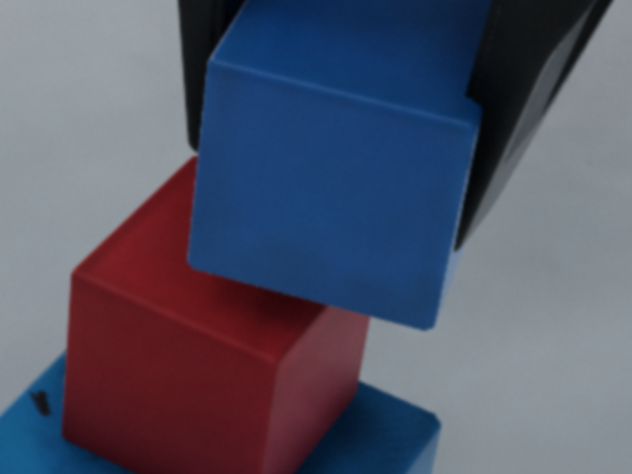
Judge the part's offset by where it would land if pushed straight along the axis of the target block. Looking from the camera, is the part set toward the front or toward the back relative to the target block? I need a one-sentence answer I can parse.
It is set toward the front.
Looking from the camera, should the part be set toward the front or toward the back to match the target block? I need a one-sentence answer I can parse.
It should be set toward the back.
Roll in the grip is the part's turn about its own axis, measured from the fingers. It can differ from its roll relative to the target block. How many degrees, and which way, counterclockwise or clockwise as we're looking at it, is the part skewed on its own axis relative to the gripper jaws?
11.2 degrees counterclockwise
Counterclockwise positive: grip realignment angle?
-11.2°
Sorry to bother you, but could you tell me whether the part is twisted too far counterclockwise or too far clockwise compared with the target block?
Counterclockwise
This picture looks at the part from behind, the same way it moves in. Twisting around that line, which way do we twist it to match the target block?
Clockwise.
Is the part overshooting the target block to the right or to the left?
right
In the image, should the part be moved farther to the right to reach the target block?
No
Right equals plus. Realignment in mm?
-12.6 mm
